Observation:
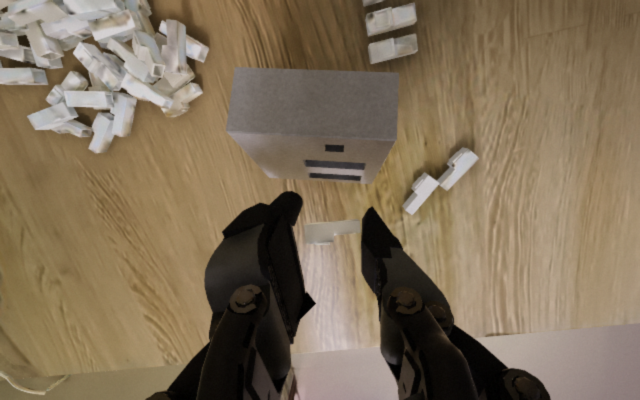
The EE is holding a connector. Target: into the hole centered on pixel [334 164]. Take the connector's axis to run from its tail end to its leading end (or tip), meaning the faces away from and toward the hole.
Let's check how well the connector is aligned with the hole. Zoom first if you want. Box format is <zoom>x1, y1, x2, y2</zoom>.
<zoom>280, 140, 400, 260</zoom>
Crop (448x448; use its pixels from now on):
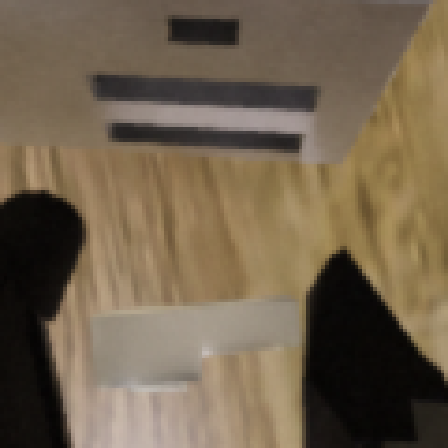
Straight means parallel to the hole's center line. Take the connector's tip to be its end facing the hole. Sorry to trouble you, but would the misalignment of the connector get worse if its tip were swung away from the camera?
No
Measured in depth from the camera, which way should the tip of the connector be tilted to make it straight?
Away from the camera
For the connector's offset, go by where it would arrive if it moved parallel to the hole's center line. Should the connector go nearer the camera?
Yes
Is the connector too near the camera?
No
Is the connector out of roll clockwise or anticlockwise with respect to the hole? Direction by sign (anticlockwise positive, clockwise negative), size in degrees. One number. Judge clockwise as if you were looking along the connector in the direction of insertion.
-1
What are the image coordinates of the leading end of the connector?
(192, 305)
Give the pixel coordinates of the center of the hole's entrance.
(203, 93)
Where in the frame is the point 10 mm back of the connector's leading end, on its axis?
(200, 383)
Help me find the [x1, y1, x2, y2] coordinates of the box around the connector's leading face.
[89, 294, 297, 316]
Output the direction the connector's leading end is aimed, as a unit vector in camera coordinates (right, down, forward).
[-0.09, -1.00, 0.02]
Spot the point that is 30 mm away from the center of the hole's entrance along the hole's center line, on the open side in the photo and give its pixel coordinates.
(184, 351)
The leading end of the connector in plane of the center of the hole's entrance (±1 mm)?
No
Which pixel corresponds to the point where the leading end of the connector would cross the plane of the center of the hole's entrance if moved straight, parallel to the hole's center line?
(205, 128)
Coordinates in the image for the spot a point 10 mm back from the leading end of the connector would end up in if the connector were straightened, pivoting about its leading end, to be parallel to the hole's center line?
(187, 384)
